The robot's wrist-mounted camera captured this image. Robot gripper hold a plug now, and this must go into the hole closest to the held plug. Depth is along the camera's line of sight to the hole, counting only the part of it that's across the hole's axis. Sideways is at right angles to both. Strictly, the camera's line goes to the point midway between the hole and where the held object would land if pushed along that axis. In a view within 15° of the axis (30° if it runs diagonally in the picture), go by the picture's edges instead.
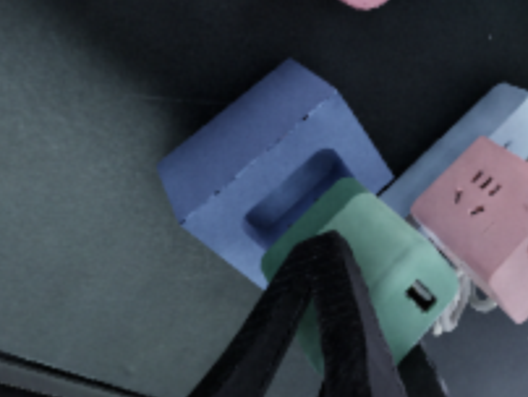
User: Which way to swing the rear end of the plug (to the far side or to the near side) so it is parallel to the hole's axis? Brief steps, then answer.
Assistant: Leading end at [305, 214]
50 mm back along its center line: [375, 299]
If it were straight, that would be at [382, 311]
The difference has a component of 12.6 px to the near side
At about 2.08 px/mm, that's 12.6 / 2.08 = 6.1 mm
Its rear end leans asin(6.1 / 50) = 7° that way, so its leading end points to the far side
Answer: Far side
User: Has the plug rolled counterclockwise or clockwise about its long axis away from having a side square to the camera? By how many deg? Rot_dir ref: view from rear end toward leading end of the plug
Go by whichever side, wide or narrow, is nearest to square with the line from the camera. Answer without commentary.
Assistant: 5° counterclockwise
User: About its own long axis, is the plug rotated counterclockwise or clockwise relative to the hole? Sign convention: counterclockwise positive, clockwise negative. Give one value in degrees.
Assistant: 3
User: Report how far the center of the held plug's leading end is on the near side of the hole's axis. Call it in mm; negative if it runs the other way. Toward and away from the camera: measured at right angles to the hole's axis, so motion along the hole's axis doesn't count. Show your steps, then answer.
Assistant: Leading end at [305, 214], hole at [303, 203]
Gap along the axis ≈ 14.3 mm
Pushed straight in, it lands at [289, 194]
Its miss has a component of 15.5 px to the near side
Scale that way ≈ 1.91 px/mm
Offset = 15.5 / 1.91 = 8.1 mm
Answer: 8.1
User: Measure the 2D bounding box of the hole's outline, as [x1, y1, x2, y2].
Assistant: [234, 141, 361, 262]
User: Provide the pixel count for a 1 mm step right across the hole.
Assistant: 2.6
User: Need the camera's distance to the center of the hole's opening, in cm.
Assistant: 18.8 cm
